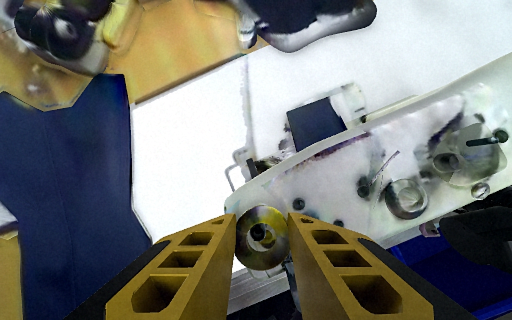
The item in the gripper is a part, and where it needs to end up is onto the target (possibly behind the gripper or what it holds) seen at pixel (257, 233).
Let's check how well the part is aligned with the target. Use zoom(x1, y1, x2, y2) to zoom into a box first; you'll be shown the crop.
zoom(210, 190, 310, 290)
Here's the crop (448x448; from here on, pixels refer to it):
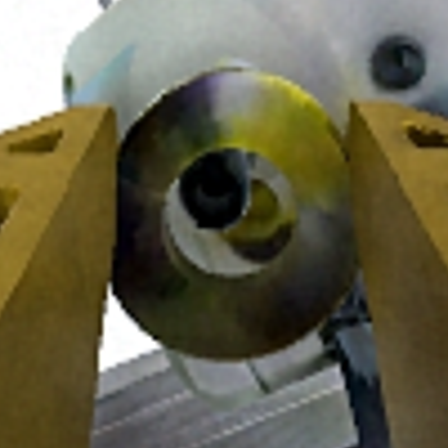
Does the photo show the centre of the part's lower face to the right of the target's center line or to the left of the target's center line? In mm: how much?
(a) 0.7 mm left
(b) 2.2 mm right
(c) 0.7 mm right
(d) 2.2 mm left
b
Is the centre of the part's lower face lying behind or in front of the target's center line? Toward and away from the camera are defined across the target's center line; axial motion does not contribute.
in front
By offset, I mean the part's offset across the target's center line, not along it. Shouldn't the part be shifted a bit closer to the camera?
No
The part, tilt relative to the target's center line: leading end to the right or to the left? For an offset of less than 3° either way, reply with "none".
none
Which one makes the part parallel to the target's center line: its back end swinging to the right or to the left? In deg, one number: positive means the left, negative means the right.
0
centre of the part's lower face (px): (228, 203)
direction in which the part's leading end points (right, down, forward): [0.04, 0.11, 0.99]
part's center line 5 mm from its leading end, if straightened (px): (228, 219)
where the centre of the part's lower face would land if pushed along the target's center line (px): (229, 178)
